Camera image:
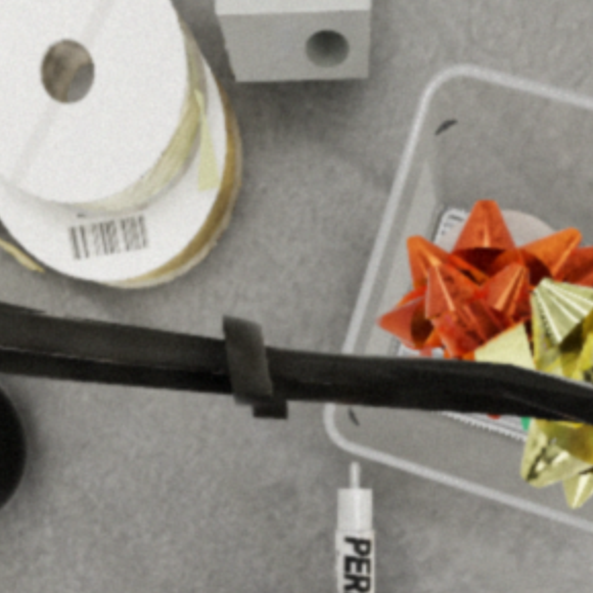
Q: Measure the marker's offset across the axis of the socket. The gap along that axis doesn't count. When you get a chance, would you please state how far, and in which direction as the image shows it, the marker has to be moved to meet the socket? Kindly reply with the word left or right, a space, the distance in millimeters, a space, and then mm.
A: left 7.8 mm
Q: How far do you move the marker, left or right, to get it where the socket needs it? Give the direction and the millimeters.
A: 7.8 mm left
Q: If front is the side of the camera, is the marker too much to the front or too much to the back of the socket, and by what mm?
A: Too much to the back, 17.3 mm.
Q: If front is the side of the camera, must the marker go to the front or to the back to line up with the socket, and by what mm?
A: To the front, 17.3 mm.
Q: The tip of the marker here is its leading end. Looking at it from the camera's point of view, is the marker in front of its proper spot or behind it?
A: behind
